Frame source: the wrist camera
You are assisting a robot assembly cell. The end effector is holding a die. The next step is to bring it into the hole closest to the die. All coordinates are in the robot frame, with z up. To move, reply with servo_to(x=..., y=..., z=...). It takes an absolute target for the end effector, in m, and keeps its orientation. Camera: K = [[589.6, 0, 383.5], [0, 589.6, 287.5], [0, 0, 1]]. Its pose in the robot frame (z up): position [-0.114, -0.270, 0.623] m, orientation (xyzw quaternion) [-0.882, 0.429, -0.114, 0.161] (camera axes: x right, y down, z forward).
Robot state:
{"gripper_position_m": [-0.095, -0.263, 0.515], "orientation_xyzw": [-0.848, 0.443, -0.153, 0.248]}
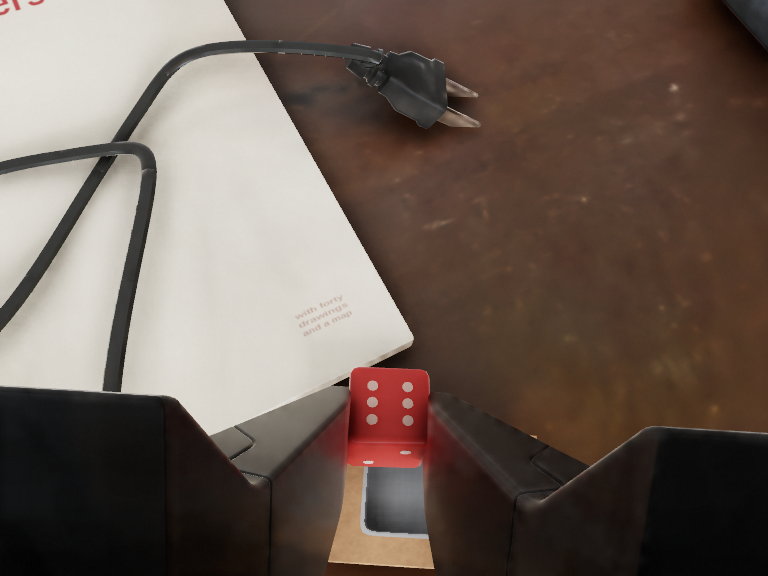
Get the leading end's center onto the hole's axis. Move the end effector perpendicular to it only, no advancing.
servo_to(x=-0.099, y=-0.273, z=0.515)

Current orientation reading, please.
[-0.848, 0.443, -0.153, 0.248]
